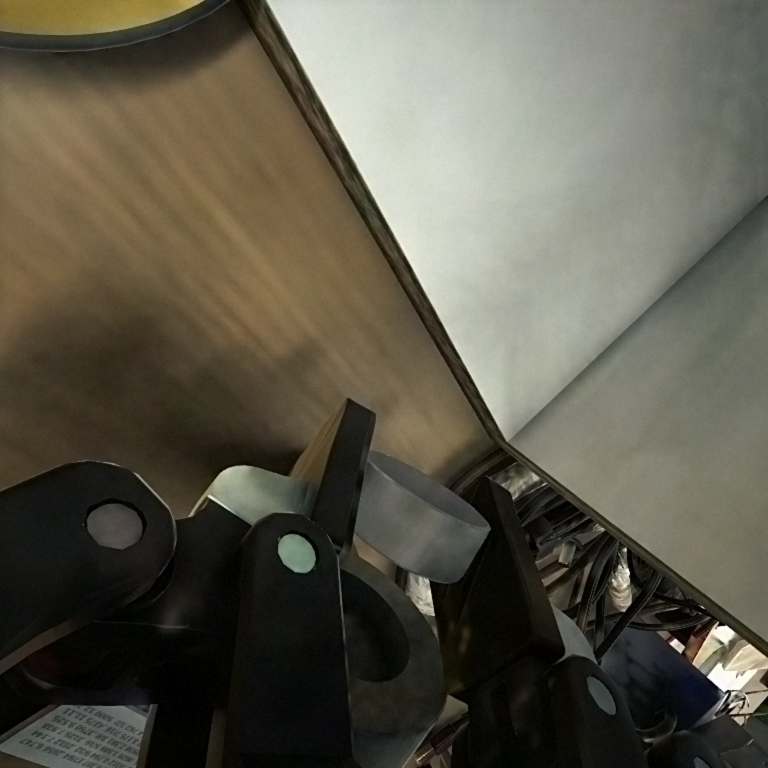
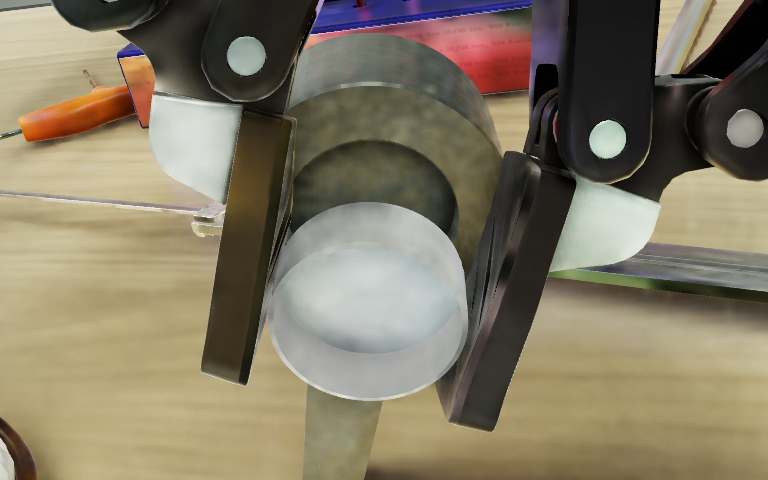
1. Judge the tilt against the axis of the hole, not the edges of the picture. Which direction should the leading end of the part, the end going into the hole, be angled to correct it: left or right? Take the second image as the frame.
left
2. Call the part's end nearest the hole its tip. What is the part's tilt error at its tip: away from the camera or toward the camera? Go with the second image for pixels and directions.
The tip is off by 7° toward the camera.
